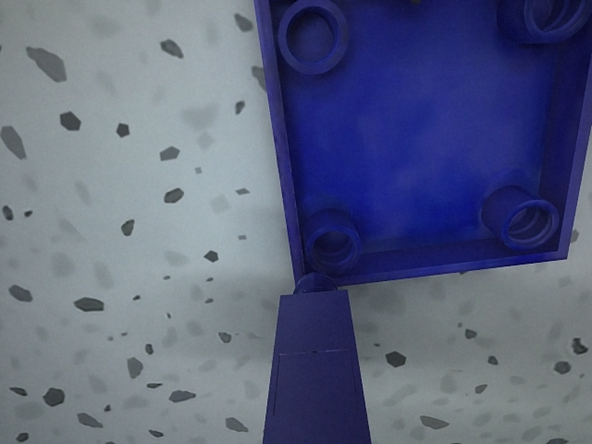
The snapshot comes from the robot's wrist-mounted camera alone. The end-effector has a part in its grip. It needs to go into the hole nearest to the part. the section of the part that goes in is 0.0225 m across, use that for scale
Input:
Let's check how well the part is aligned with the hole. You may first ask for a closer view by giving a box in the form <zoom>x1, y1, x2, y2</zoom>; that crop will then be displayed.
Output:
<zoom>180, 170, 450, 440</zoom>
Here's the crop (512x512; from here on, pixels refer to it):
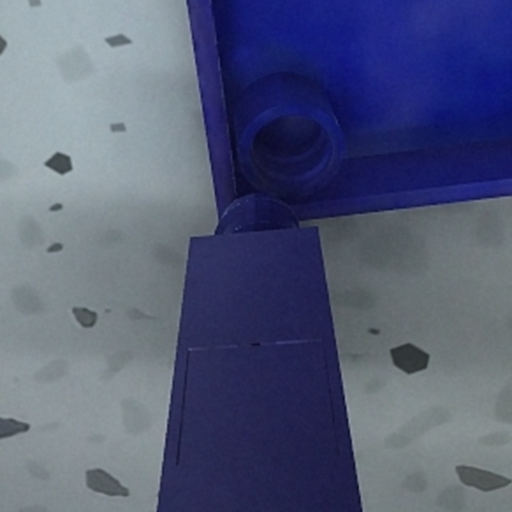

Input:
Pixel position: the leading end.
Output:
(258, 224)

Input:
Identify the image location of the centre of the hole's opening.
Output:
(291, 152)

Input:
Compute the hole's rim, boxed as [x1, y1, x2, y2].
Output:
[249, 114, 332, 187]

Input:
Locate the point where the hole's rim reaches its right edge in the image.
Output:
(332, 144)

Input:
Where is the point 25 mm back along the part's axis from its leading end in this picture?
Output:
(260, 282)

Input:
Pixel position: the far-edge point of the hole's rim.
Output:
(297, 187)

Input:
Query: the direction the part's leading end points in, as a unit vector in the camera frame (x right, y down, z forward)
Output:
[0.03, -0.40, 0.92]

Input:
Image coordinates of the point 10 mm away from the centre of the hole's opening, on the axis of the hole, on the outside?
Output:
(295, 168)

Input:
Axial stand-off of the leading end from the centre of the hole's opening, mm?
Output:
29.1 mm

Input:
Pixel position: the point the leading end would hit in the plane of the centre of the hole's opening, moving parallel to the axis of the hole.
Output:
(251, 171)

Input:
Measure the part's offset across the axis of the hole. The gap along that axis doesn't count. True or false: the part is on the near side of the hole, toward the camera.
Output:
False

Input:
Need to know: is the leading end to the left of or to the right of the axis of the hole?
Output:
Left

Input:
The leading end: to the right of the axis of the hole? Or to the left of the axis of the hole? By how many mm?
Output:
Left, 13.0 mm

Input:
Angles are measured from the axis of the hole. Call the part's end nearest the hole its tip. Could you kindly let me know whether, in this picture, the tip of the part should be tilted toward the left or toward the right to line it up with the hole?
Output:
The tip should be tilted toward the left.

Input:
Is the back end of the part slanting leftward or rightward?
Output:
It slants leftward.
